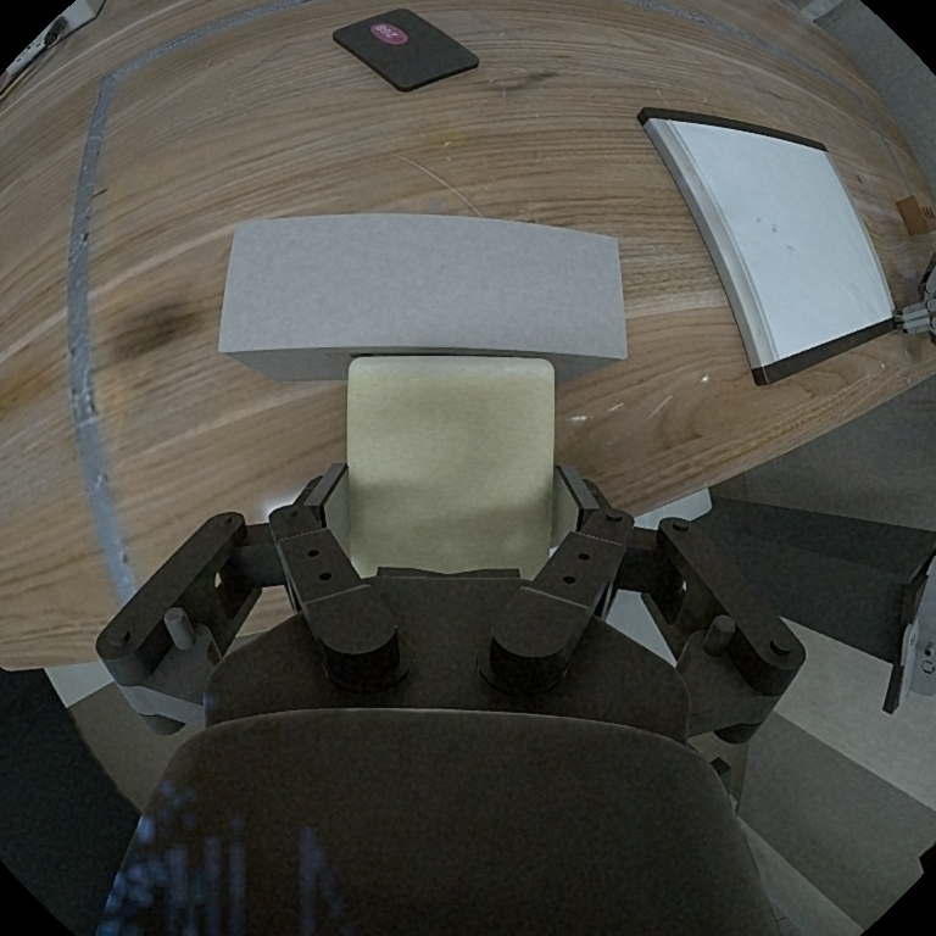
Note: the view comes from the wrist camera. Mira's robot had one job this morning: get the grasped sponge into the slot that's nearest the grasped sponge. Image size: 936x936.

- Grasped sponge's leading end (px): [455, 358]
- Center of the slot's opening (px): [453, 360]
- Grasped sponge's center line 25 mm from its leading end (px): [454, 427]
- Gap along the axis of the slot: 1.0 mm
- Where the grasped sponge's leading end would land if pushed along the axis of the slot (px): [455, 355]
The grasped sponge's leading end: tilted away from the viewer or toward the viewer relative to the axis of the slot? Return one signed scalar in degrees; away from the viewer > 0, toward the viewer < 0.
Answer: -1
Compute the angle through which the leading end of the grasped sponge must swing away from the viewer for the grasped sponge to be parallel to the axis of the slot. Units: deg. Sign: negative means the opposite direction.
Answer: +1
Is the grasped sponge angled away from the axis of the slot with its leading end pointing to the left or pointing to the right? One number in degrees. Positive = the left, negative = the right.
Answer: -1
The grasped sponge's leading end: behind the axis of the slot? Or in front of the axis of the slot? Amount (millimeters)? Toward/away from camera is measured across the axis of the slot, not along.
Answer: In front, 7.8 mm
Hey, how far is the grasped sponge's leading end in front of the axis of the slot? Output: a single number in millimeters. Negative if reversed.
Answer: +7.8
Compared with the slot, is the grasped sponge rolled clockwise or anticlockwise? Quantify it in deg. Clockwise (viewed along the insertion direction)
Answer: Anticlockwise, 7 deg
